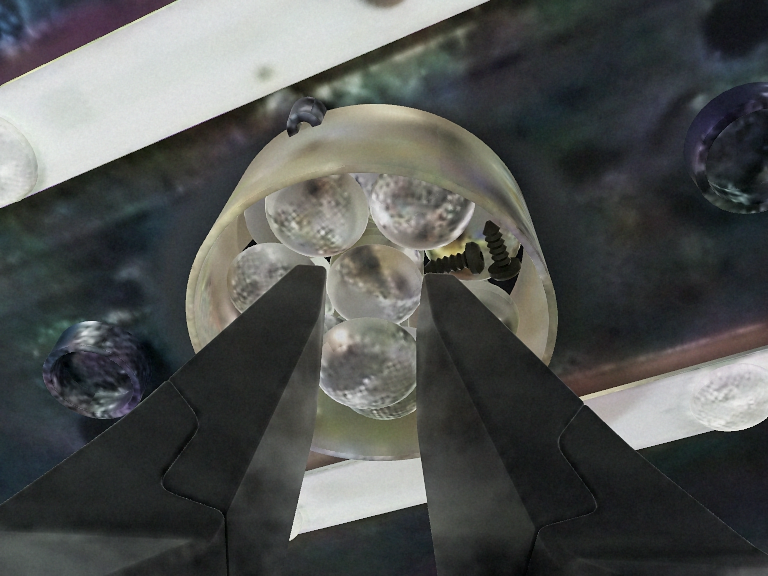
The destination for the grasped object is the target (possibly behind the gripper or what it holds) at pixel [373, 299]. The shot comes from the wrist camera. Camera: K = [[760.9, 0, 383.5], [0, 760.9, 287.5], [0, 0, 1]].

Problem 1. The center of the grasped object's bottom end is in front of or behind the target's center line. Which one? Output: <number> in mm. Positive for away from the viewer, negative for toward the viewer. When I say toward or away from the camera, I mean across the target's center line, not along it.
0
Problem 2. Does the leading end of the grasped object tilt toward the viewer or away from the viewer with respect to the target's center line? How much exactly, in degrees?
1° away
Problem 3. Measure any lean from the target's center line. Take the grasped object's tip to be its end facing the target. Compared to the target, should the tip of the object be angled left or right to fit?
Right.
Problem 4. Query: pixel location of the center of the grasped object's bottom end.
(367, 360)
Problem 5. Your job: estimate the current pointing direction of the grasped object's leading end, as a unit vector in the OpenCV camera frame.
[-0.01, -0.56, 0.83]
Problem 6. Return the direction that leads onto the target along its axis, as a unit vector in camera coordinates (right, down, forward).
[0.05, -0.57, 0.82]
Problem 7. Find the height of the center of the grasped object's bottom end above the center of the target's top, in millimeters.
14
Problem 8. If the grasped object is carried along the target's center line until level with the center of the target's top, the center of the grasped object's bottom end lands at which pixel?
(374, 302)
